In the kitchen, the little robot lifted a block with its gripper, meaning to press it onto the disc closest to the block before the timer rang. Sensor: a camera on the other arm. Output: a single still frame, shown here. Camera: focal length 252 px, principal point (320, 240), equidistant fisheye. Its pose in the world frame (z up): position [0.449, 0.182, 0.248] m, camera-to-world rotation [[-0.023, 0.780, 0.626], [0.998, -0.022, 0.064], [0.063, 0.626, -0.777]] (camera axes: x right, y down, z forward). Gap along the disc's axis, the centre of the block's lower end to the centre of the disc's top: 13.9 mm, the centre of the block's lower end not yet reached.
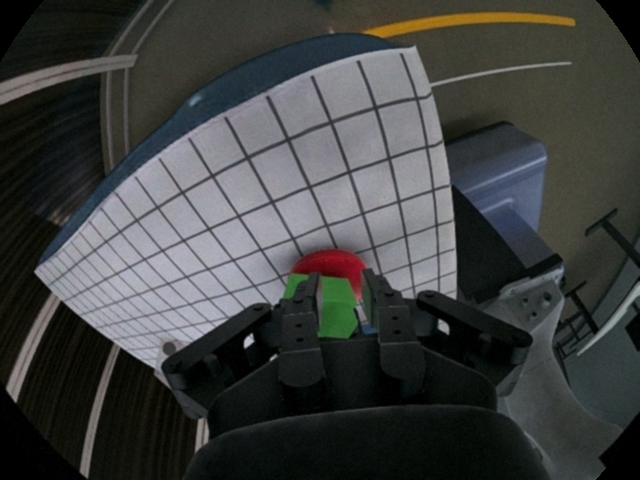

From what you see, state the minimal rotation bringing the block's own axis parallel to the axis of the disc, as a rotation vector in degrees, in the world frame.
[8, 2, 0]

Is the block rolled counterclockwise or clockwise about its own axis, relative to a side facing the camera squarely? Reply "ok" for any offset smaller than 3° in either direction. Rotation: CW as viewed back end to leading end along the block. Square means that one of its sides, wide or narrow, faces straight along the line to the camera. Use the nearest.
Clockwise

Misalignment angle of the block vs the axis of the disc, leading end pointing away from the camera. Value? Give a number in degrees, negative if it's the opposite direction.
2

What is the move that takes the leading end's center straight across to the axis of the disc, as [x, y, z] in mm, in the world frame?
[3.7, 21.2, 0.0]

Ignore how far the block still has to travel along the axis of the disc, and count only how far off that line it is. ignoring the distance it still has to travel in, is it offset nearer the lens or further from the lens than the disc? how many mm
nearer the lens, 5.4 mm

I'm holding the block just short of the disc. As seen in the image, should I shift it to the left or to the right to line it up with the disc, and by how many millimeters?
To the right, 20.8 mm

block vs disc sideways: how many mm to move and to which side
20.8 mm, right

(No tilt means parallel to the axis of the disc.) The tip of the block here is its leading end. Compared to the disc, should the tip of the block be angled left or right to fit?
Right.

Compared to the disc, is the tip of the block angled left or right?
Left.

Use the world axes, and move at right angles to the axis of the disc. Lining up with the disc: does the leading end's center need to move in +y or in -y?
+y

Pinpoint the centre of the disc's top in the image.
(329, 288)

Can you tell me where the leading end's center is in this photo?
(311, 296)

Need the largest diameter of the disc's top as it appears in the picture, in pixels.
81

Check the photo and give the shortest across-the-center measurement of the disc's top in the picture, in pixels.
52

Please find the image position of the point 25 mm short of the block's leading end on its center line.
(316, 314)

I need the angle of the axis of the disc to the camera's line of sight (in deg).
50

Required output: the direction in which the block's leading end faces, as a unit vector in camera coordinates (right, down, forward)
[-0.20, -0.59, 0.79]

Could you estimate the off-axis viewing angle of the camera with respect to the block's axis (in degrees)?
50

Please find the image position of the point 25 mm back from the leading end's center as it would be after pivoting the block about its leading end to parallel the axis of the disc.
(312, 315)

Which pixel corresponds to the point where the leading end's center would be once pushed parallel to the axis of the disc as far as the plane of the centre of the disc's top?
(311, 287)
